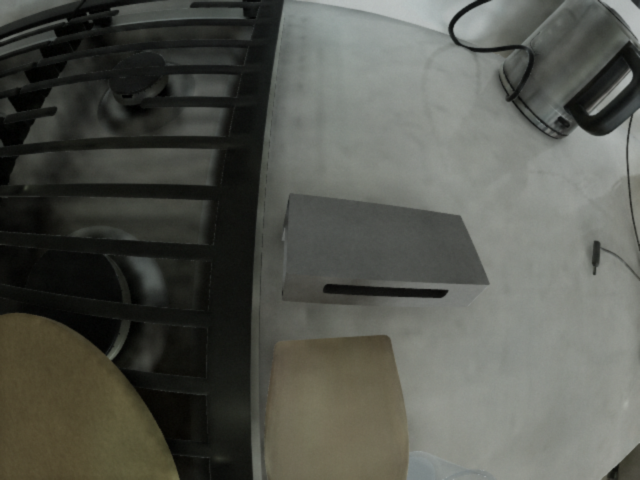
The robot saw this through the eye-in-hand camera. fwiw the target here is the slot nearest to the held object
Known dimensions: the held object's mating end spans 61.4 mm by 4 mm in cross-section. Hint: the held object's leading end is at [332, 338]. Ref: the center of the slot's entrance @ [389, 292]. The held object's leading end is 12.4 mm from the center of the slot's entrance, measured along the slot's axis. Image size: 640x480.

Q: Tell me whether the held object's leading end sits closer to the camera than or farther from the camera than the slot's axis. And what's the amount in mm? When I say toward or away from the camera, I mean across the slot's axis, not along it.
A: 18.5 mm farther
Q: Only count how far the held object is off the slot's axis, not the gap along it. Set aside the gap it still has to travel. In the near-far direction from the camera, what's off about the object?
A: It's too far from the camera.
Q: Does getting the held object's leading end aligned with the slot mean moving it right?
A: Yes
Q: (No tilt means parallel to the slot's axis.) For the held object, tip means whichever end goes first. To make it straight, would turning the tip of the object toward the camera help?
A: Yes
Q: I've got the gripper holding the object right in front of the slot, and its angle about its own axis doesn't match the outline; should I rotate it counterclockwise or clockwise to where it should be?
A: Rotate it 14.6° clockwise.
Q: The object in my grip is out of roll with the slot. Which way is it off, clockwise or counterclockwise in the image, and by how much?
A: Counterclockwise, by 14.6°.
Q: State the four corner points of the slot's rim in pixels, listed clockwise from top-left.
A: [325, 283], [450, 289], [442, 298], [321, 293]
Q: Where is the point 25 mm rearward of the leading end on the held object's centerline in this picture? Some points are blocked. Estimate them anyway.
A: [333, 380]
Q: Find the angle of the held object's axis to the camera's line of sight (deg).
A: 54.8
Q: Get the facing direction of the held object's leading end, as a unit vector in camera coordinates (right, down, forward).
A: [-0.01, -0.59, 0.80]
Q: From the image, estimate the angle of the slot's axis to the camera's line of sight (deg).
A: 59.7
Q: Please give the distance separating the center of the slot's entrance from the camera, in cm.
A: 15.1 cm
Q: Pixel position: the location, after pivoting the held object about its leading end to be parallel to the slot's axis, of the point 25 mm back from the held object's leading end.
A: [334, 384]
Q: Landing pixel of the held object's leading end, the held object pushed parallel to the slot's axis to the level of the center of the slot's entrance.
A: [330, 317]
